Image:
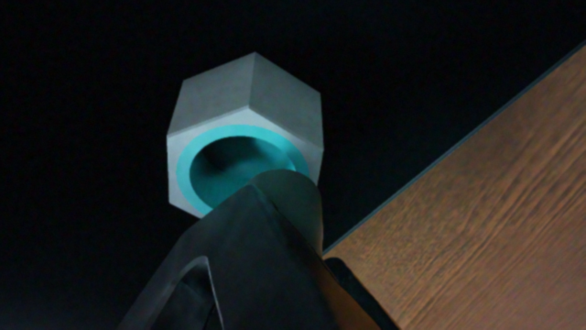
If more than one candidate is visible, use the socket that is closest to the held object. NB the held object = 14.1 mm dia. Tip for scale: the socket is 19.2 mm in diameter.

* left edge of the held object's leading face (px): x=240, y=197
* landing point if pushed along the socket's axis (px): x=281, y=181
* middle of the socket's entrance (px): x=243, y=179
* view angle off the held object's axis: 38.2°
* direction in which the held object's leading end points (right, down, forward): [0.01, -0.57, 0.82]

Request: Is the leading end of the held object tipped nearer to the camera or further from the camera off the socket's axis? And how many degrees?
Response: 4.8° further

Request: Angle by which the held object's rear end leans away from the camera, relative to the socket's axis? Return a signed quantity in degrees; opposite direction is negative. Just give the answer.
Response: -4.8
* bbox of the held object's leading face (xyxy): [240, 166, 321, 230]
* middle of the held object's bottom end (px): x=280, y=200
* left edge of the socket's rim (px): x=189, y=175
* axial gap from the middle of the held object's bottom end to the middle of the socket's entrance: 4.9 mm
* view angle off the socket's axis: 41.2°
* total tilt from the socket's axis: 4.8°
